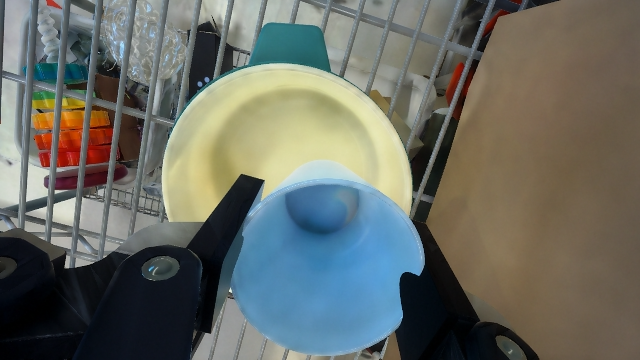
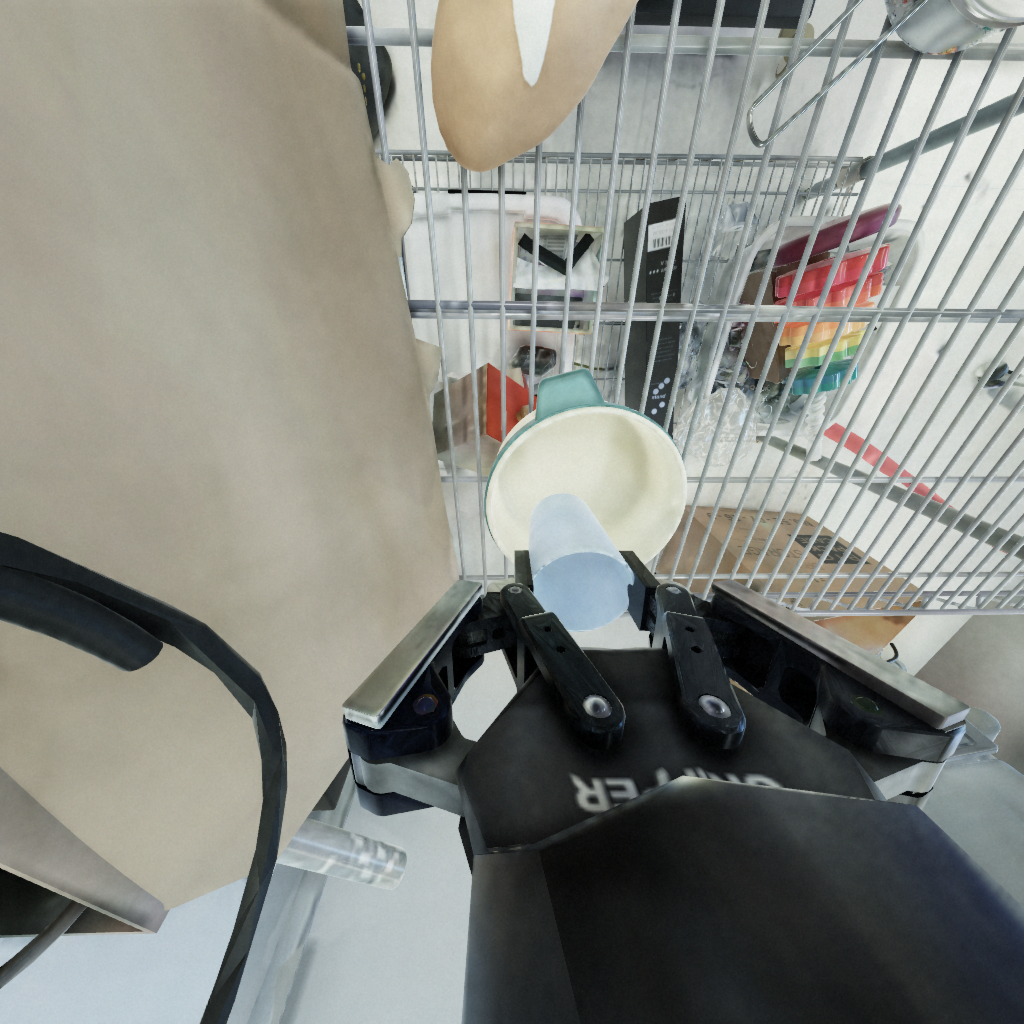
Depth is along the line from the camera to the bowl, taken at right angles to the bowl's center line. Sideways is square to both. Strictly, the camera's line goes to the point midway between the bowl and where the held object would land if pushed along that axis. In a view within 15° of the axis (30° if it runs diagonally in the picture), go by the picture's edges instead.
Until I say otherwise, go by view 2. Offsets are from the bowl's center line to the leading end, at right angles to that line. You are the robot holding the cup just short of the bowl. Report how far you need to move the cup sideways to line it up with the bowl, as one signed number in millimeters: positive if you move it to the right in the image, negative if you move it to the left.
+17.2 mm
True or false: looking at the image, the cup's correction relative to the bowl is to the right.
True
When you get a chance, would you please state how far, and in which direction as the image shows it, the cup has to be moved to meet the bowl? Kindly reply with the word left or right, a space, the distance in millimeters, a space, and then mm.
right 17.2 mm
